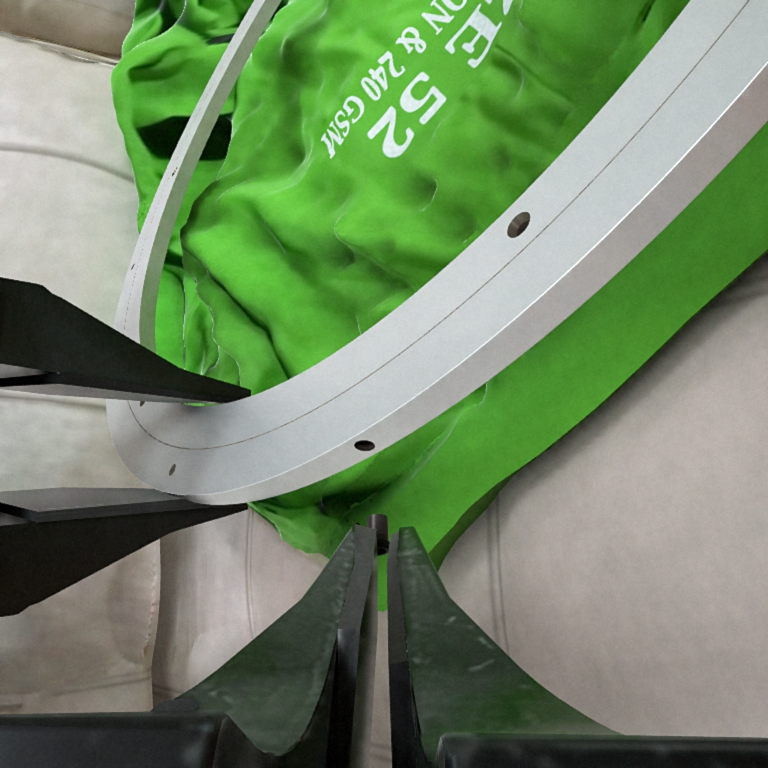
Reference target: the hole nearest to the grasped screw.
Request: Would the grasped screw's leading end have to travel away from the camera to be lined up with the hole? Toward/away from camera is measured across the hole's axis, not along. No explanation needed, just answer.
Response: No
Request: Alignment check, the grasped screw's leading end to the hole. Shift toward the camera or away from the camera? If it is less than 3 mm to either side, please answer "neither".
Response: neither
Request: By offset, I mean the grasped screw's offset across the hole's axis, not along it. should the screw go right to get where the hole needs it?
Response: no
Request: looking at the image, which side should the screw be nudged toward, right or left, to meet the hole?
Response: left
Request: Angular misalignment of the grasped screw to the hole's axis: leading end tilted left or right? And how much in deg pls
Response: Left, 5 degrees
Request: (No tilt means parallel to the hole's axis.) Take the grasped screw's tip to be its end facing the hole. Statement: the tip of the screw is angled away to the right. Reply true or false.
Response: false
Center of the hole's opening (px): (364, 445)
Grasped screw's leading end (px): (377, 518)
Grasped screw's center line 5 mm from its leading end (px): (378, 541)
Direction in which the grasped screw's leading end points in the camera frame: [-0.04, -0.81, 0.59]
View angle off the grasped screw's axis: 64 degrees
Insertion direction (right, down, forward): [0.04, -0.81, 0.59]
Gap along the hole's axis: 16 mm
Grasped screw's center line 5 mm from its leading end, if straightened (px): (376, 541)
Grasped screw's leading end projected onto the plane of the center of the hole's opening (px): (380, 450)
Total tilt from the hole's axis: 5 degrees
